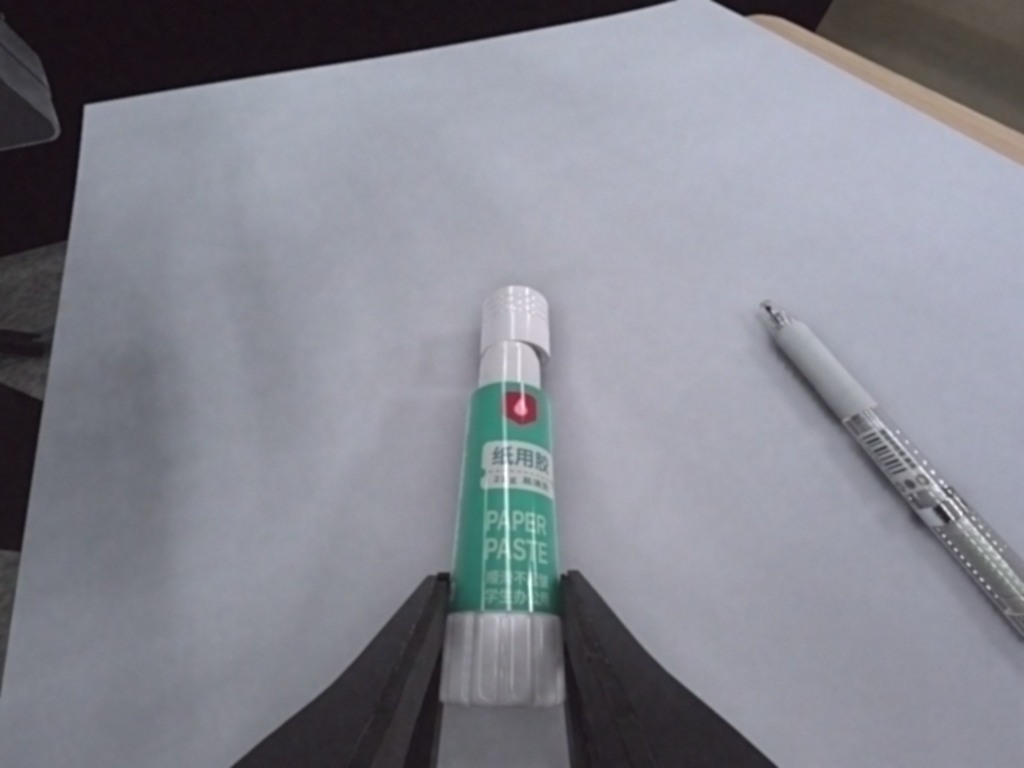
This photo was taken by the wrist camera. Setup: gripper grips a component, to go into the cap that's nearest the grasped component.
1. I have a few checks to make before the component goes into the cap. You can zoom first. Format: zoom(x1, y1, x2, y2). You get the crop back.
zoom(330, 250, 680, 600)
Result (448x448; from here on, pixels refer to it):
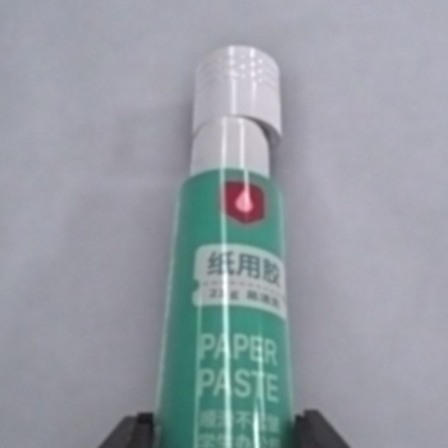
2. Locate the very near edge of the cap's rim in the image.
[237, 120]
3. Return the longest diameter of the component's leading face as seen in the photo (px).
67 px
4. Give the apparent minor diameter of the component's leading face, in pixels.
43 px
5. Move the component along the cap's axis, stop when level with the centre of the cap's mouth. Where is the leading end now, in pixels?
[230, 123]
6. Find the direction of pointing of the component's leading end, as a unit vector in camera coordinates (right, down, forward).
[0.02, -0.80, 0.60]
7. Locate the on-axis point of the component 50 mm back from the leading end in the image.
[226, 325]
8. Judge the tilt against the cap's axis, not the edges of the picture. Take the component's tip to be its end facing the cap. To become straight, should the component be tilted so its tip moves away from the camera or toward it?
It should be tilted so its tip moves toward the camera.
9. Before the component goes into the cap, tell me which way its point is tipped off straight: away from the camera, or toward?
Away
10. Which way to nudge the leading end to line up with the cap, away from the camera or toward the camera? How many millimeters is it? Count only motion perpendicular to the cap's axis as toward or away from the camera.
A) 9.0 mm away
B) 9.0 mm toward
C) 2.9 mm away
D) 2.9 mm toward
A
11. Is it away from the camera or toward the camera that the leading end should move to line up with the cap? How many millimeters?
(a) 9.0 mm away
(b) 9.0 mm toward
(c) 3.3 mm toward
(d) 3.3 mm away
a
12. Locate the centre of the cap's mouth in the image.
[236, 141]
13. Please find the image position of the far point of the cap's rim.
[236, 160]
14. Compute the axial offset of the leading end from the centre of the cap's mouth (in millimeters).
4.9 mm
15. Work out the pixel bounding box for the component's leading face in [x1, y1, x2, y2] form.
[197, 115, 264, 159]
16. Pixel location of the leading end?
[230, 138]
